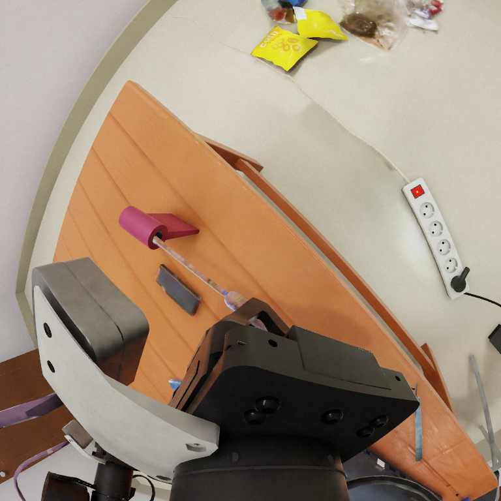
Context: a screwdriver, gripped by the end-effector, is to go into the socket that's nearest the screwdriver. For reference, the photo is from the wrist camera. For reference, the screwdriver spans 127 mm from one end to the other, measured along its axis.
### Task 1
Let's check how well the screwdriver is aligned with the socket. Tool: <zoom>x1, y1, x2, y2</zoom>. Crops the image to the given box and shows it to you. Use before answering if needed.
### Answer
<zoom>100, 180, 200, 280</zoom>
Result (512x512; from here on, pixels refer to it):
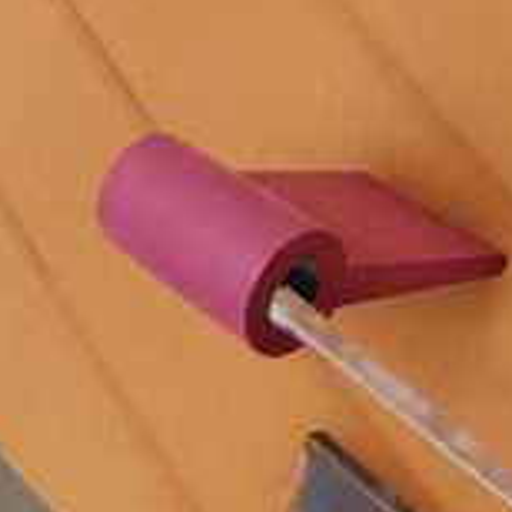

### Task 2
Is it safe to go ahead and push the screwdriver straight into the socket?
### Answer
Not yet. Swing the screwdriver's rear end 4° toward the top of the picture and 3° toward the viewer, pivoting on its leading end. Move the screwdriver 2 mm toward the top of the picture and 5 mm away from the viewer. Then slide it straight in.

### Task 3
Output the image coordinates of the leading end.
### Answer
(276, 300)

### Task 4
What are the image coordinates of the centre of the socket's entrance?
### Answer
(297, 294)

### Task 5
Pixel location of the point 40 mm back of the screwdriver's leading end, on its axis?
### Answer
(463, 452)

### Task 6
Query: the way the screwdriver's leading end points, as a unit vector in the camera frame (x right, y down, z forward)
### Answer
[-0.80, -0.53, 0.28]

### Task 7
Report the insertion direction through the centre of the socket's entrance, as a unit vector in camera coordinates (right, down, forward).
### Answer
[-0.83, -0.46, 0.31]

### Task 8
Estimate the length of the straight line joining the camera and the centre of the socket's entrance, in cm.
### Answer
20.2 cm

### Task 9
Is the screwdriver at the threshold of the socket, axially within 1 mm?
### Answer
Yes

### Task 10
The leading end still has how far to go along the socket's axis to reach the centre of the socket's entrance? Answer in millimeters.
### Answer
1 mm

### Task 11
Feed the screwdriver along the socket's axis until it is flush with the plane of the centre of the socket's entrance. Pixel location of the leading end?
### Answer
(273, 298)
